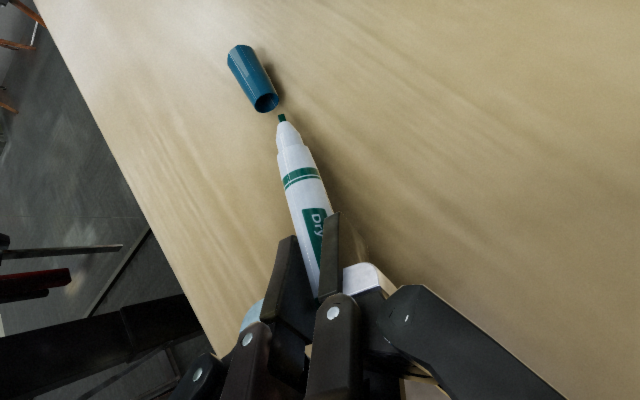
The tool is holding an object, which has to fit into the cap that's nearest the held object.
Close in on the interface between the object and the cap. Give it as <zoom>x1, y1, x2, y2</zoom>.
<zoom>230, 50, 330, 150</zoom>
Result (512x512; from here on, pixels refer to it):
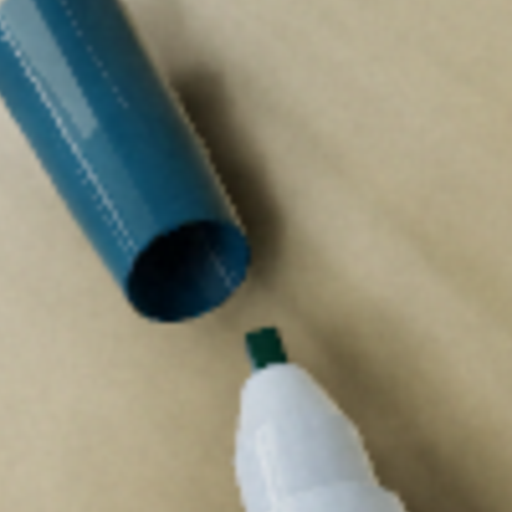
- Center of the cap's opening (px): (189, 272)
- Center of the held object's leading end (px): (257, 330)
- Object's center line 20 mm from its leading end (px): (310, 498)
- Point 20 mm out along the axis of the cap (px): (271, 417)
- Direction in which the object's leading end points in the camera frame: [-0.30, -0.88, 0.36]
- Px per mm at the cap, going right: 9.8
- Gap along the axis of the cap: 11.9 mm
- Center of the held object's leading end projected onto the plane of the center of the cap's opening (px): (207, 245)
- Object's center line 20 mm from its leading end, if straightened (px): (346, 485)

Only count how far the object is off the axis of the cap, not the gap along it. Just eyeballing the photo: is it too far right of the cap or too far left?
It's too far right.

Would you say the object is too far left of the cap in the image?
No

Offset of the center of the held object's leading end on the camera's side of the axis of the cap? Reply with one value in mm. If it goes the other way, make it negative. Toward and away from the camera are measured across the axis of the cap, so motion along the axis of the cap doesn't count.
1.9
